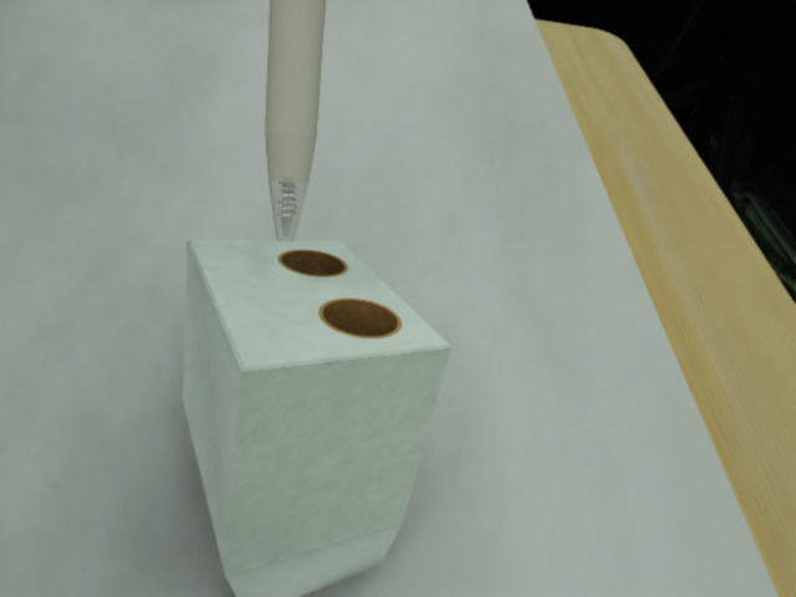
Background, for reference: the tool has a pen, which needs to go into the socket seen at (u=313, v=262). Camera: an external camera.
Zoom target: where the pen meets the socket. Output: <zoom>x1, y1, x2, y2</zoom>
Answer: <zoom>140, 90, 440, 390</zoom>
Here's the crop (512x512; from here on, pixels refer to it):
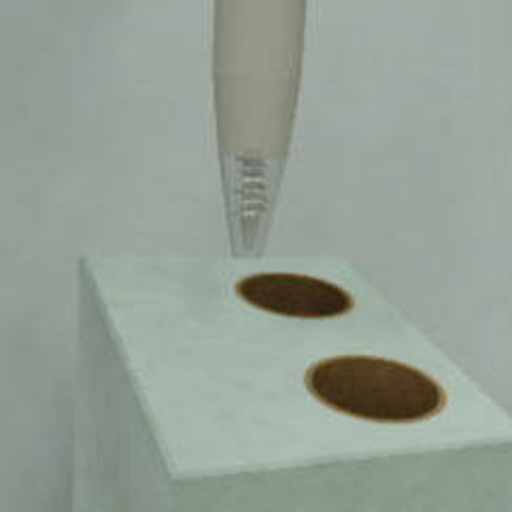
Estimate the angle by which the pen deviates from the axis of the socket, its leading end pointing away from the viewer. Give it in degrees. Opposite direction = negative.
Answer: -9
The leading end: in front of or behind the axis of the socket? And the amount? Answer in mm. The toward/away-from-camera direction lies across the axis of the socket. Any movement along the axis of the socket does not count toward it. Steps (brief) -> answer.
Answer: Leading end at [247, 259], socket at [295, 294]
Gap along the axis ≈ 6.8 mm
Pushed straight in, it lands at [241, 311]
Its miss has a component of 23.4 px toward the viewer
Scale that way ≈ 2.98 px/mm
Offset = 23.4 / 2.98 = 7.9 mm
Answer: in front, 7.9 mm
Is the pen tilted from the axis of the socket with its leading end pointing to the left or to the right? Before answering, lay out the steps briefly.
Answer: Leading end at [247, 259]
20 mm back along its center line: [256, 86]
If it were straight, that would be at [266, 89]
The difference has a component of 11.2 px to the left
At about 9.21 px/mm, that's 11.2 / 9.21 = 1.2 mm
Its rear end leans asin(1.2 / 20) = 3° that way, so its leading end points to the right
Answer: right
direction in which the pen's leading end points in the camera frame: [-0.11, 0.96, 0.27]
